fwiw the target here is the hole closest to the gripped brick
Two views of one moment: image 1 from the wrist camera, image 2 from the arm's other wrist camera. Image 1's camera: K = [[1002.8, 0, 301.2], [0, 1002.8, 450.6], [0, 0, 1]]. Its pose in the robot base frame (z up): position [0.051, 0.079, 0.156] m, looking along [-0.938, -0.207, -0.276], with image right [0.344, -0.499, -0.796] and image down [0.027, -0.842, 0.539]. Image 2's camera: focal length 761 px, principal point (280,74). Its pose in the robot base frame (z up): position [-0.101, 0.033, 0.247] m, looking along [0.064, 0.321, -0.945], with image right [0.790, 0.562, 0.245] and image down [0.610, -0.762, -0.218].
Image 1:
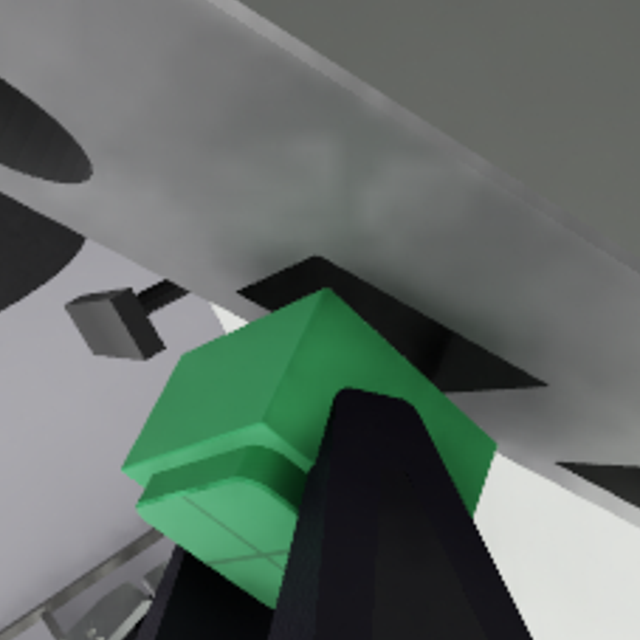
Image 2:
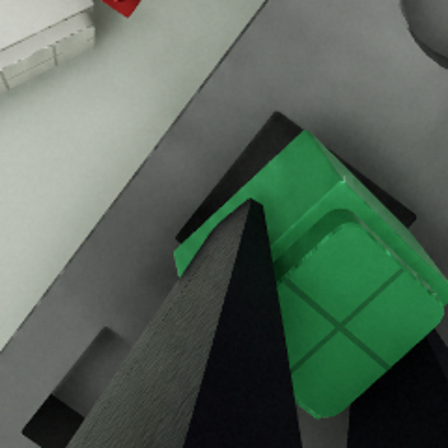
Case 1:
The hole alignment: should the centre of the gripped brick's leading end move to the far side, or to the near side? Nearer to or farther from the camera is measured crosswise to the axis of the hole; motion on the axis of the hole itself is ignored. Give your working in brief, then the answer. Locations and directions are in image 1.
Image 1: leading end at (333,398), hole at (380,335)
Image 2: leading end at (296,242), hole at (293,227)
Let g be the gap along the axis, d the offset away from image 1's camera, and s the offset to the right in image 1
s ≈ -2.3 mm
In image 1 it looks 9.9 mm out along the axis: 0.97 g + 0.25 d = 9.9
In image 2 it looks 1.0 mm across the axis (right is positive): -0.99 d - 0.14 s = 1.0
Solving: g = 10.4 mm, d = -0.7 mm
Final answer: Far side
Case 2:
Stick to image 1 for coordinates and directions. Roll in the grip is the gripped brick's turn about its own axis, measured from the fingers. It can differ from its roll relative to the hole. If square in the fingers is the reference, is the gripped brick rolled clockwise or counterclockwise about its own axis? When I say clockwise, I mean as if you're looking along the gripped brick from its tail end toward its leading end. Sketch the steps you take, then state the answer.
Across its leading end, its midline runs from (246,323) to (412,466)
Square in the fingers, that would run from (235,331) to (426,461)
So it's rolled about 10° clockwise
Final answer: Clockwise
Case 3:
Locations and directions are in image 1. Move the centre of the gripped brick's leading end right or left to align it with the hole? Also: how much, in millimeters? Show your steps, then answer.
Leading end at (333,398), hole at (380,335)
Gap along the axis ≈ 10.4 mm
Pushed straight in, it lands at (365,327)
Its miss has a component of 17.1 px left
Scale that way ≈ 7.55 px/mm
Offset = 17.1 / 7.55 = 2.3 mm
Final answer: 2.3 mm right
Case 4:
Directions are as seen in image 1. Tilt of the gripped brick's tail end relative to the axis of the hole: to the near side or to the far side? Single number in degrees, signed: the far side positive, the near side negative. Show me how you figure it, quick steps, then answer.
If it were straight, the gripped brick would be seen about 80° from end-on
It's seen about 59° from end-on
Its tail end leans 80 - 59 = 21° to the near side, so its leading end points to the far side
Final answer: -21
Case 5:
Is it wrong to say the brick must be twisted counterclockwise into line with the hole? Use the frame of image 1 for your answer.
No
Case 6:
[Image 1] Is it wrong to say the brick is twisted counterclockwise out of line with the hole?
Yes
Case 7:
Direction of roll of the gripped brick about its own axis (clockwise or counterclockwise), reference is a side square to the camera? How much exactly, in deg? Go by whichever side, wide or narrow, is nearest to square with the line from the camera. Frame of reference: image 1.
30° clockwise
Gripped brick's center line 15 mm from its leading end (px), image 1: (292,493)
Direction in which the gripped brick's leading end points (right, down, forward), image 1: [0.36, -0.81, 0.47]
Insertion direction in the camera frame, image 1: [0.40, -0.91, 0.12]
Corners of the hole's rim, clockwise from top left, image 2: (276,109), (418,216), (309,338), (173,238)
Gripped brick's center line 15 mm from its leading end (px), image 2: (321,292)
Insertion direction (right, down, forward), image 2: [0.10, -0.23, 0.97]
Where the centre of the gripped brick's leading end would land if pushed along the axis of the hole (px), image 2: (300,218)
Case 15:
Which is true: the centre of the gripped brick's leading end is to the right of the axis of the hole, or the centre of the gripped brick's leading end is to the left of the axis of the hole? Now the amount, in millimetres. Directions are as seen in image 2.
1.0 mm right
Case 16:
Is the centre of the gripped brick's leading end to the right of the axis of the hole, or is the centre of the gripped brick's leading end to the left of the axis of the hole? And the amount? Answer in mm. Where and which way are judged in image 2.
1.0 mm right
